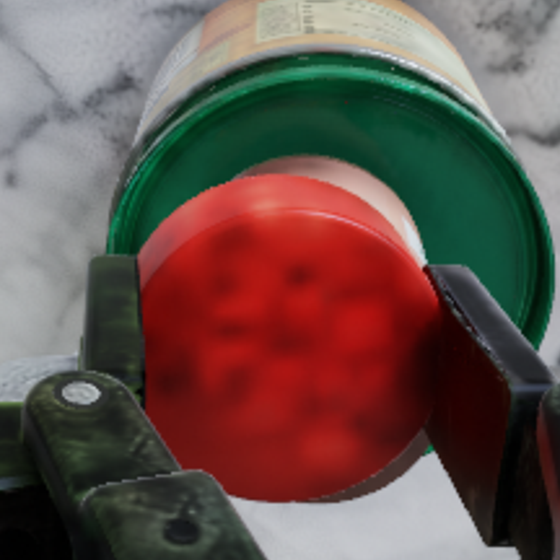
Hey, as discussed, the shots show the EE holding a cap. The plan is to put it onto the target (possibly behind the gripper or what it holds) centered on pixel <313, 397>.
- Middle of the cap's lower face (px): (272, 317)
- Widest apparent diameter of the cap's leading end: 302 px
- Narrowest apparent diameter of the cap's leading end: 274 px
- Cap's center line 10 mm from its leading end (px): (282, 349)
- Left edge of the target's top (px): (183, 398)
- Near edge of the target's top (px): (310, 279)
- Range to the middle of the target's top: 18.6 cm
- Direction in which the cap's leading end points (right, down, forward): [-0.05, -0.26, 0.96]
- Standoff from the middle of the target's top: 5.8 mm
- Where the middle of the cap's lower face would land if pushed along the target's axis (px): (272, 297)
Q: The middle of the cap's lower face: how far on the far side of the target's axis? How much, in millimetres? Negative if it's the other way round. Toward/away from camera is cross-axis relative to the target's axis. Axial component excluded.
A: -17.2
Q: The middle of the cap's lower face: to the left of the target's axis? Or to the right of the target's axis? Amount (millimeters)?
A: Left, 5.6 mm
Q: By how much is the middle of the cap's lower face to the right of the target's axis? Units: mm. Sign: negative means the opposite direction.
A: -5.6
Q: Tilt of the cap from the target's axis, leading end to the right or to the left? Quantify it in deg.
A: Left, 7°
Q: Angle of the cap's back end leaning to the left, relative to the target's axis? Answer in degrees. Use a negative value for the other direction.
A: -7
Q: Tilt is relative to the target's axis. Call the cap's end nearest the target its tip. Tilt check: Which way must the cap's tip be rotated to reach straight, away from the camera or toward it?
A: The tip must be rotated 3° toward the camera.
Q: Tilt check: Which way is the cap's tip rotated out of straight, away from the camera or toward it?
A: The tip is rotated 3° away from the camera.
